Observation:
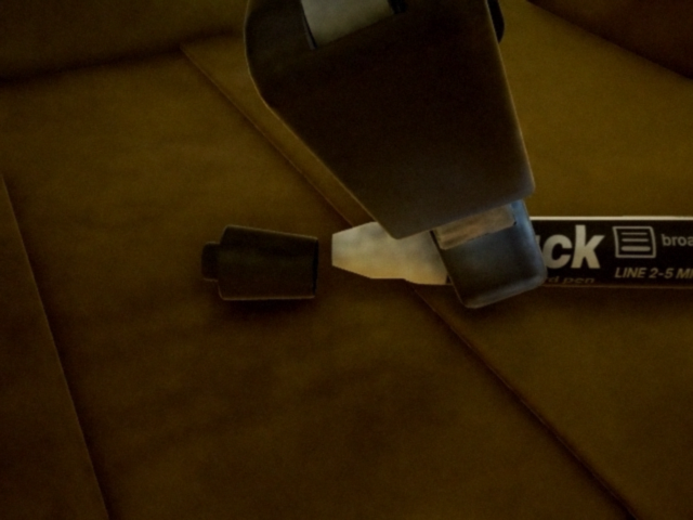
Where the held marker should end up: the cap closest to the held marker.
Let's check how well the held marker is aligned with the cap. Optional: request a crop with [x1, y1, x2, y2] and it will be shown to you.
[290, 170, 460, 340]
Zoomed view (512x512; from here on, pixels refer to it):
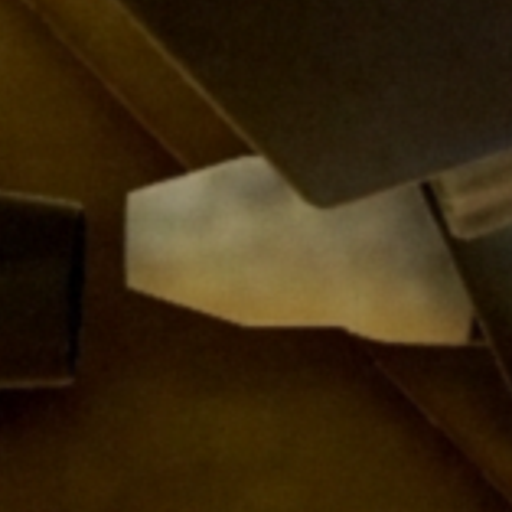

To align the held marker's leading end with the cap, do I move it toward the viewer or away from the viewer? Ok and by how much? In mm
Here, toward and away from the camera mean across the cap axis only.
Hard to tell from this view: somewhere between 12.0 mm toward and 2.0 mm away. A closer look or another angle would help.

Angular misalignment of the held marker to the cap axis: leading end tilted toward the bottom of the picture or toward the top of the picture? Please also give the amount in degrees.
3 deg down

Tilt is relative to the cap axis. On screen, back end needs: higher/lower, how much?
Lower, 3°

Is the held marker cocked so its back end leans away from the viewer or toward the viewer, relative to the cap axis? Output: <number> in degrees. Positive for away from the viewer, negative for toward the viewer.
0
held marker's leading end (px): (128, 240)
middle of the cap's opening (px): (72, 293)
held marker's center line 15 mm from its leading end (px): (304, 241)
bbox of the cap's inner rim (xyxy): [63, 206, 81, 380]
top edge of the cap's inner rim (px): (78, 206)
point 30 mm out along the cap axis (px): (431, 315)
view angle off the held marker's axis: 87 deg
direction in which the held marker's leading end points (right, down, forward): [-1.00, -0.01, 0.03]
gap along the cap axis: 4.2 mm
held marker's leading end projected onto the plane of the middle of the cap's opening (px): (79, 237)
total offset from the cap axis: 5.7 mm
